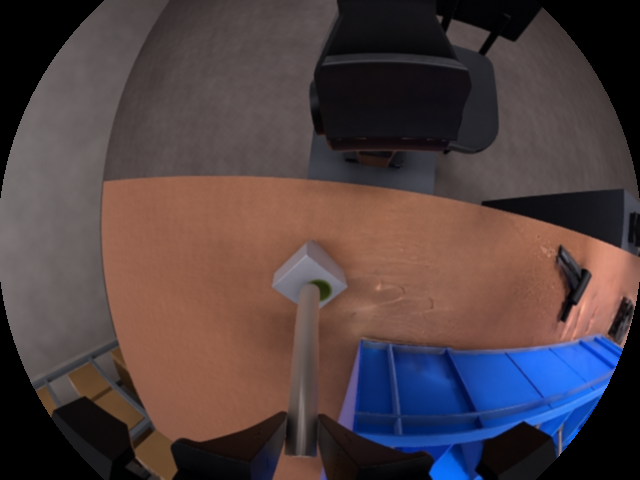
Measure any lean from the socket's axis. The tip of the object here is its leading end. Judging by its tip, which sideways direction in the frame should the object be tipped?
Left
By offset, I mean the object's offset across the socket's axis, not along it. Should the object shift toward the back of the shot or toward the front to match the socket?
Toward the back
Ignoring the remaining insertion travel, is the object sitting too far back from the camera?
No.
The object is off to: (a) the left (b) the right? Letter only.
a
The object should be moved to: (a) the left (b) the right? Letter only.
b
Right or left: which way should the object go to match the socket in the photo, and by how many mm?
Right, 7 mm
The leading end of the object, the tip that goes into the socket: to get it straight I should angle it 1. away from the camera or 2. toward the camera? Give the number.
1
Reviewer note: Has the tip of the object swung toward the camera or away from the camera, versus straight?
The tip has swung 6° toward the camera.
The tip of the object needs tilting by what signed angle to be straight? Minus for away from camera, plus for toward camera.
-6°
